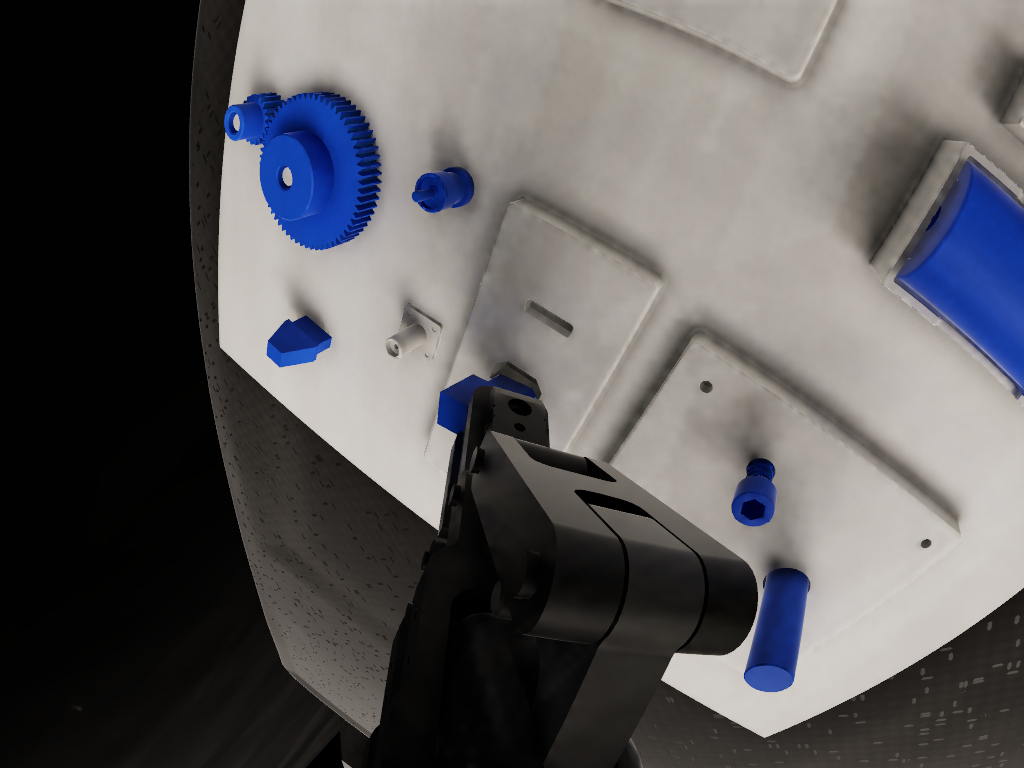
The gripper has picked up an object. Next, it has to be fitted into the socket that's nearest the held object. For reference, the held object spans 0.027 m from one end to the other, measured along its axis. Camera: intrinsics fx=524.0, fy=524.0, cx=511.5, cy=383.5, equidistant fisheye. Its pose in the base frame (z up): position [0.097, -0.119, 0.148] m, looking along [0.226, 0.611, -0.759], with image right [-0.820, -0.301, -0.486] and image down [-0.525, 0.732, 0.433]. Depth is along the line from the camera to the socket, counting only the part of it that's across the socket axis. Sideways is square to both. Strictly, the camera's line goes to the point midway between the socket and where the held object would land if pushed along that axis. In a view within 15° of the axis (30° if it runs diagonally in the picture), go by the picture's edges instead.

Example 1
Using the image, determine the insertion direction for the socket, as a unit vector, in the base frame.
[0.00, 0.00, -1.00]
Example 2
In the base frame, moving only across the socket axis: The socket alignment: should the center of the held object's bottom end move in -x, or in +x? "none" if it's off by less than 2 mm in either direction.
none
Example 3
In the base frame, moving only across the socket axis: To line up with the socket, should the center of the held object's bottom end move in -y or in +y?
-y
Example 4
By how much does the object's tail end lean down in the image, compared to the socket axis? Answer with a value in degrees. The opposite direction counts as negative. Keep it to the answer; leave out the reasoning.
-7
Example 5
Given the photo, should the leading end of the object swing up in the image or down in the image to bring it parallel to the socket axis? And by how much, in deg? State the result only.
7° up
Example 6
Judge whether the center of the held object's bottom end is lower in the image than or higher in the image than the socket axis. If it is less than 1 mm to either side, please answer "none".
Lower
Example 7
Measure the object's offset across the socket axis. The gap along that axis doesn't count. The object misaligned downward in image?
Yes
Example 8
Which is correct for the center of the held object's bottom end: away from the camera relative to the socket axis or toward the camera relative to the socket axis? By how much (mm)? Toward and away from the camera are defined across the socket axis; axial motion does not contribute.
2.1 mm away
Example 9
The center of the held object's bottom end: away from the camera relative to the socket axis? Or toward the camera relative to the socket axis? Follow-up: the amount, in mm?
2.1 mm away
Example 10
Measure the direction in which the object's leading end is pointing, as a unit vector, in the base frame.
[-0.10, 0.06, -0.99]
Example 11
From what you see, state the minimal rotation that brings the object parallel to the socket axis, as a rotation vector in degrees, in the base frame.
[-3, -6, 0]
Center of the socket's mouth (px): (516, 381)
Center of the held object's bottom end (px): (514, 391)
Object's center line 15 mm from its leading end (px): (488, 407)
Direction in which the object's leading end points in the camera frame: [0.55, -0.34, 0.77]
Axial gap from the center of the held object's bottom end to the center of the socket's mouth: 1.5 mm
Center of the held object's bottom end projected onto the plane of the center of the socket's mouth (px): (516, 389)
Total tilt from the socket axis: 7°
